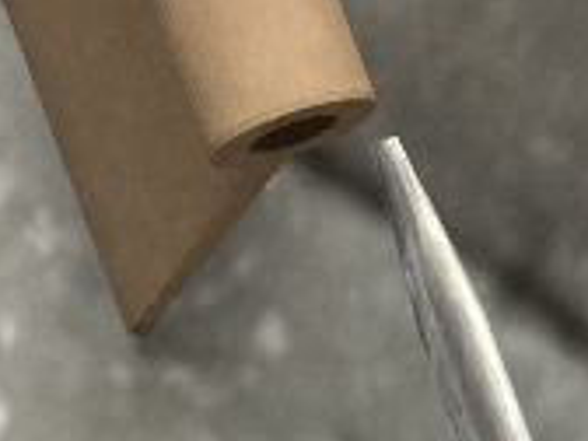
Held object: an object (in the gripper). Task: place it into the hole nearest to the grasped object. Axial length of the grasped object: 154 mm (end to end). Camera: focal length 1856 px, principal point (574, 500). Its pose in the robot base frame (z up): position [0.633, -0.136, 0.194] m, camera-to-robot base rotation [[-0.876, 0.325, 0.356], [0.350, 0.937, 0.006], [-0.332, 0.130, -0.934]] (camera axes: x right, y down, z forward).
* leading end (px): (384, 142)
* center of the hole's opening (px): (293, 134)
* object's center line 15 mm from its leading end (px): (457, 340)
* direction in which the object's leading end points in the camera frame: [-0.35, -0.94, 0.00]
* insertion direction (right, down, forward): [-0.35, -0.94, -0.01]
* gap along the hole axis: 0.9 mm
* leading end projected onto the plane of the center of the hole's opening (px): (380, 131)
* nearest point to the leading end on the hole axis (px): (298, 146)

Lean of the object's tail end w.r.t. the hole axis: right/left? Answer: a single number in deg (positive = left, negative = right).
0.3

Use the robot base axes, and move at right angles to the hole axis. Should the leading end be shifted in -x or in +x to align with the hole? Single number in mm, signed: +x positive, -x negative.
1.9

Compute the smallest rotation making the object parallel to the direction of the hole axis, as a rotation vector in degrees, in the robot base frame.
[-1, 0, 0]

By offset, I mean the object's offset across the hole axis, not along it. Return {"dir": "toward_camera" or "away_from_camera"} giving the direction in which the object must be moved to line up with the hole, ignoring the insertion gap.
{"dir": "toward_camera"}

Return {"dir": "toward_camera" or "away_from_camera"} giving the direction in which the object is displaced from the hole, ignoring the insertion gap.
{"dir": "away_from_camera"}

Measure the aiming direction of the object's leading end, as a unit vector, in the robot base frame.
[0.00, -1.00, -0.01]

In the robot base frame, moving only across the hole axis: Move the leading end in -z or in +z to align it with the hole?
+z
